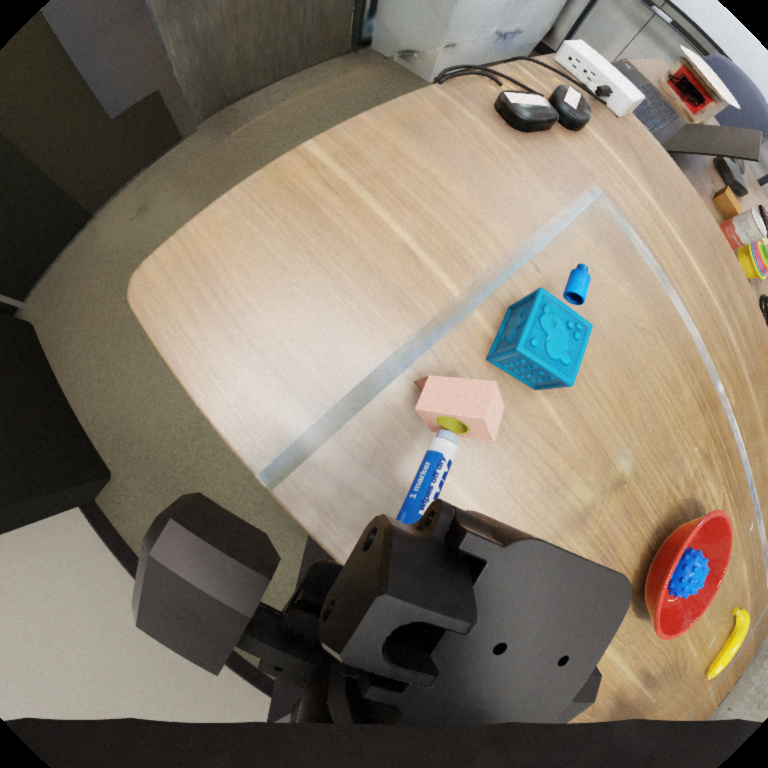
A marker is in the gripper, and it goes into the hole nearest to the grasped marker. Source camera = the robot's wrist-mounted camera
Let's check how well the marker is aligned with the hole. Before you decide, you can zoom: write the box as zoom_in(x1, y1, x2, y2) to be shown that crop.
zoom_in(360, 400, 510, 550)
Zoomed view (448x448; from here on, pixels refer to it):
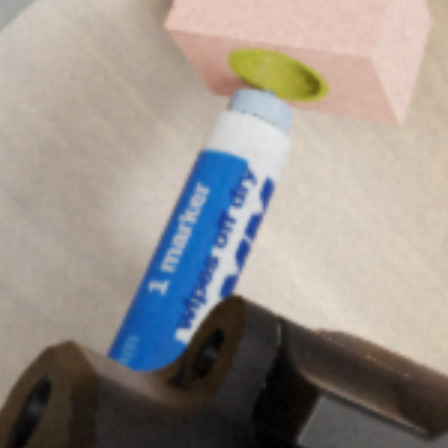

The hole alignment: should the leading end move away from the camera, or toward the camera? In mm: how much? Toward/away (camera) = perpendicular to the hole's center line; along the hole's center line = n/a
2 mm toward

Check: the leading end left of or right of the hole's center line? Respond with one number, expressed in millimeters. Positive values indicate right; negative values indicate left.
-1

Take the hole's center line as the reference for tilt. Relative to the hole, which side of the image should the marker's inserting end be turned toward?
Left

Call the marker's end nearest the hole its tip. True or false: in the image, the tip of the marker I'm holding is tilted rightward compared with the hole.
True

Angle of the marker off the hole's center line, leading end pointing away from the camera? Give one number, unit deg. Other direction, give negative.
+1
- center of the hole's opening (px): (277, 75)
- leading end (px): (269, 90)
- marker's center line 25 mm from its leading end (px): (223, 200)
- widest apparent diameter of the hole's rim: 90 px
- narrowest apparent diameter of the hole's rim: 36 px
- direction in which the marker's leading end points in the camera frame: [0.42, -0.80, 0.43]
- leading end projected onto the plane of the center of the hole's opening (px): (273, 78)
